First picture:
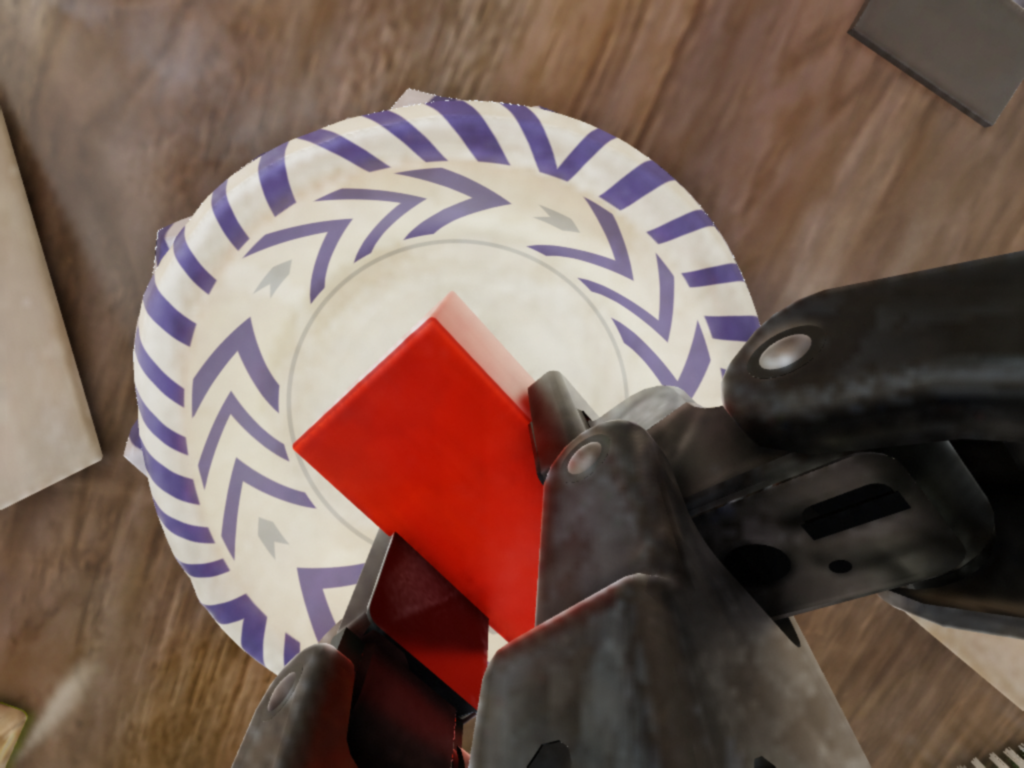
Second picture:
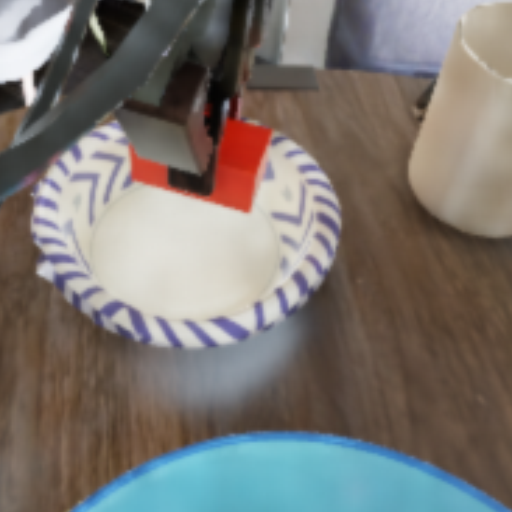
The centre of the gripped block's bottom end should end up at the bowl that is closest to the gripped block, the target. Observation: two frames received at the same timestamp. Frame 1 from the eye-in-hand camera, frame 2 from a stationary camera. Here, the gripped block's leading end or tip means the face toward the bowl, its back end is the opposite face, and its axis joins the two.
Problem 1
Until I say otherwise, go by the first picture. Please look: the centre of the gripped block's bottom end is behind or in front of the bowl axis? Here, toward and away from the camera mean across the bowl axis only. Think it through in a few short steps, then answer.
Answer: The first picture: leading end at (500,443), bowl at (463,454)
The second picture: leading end at (199,175), bowl at (189,204)
Let g be the gap along the axis, d the offset away from the first picture's camera, and s the offset to the right in the first picture
s ≈ 8.2 mm
In the first picture it looks -3.0 mm out along the axis: 0.36 g + 0.93 d - 0.09 s = -3.0
In the second picture it looks 14.0 mm out along the axis: 0.68 g - 0.65 d + 0.35 s = 14.0
Solving: g = 10.3 mm, d = -6.4 mm
Answer: In front
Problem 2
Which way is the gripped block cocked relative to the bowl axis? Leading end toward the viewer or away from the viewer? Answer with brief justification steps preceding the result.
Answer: If it were straight, the gripped block would be seen about 20° from end-on
It's seen about 24° from end-on
Its back end leans 24 - 20 = 4° away from the viewer, so its leading end points toward the viewer
Answer: Toward
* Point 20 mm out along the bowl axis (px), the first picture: (458,491)
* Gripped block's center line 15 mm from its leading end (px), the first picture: (501,477)
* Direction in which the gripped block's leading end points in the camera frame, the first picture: [-0.03, -0.29, 0.96]
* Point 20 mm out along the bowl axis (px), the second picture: (190,175)
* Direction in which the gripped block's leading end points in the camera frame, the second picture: [-0.05, 0.63, 0.77]
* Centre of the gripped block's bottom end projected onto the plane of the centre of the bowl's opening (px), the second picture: (198,190)
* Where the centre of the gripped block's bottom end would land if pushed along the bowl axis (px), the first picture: (499,428)
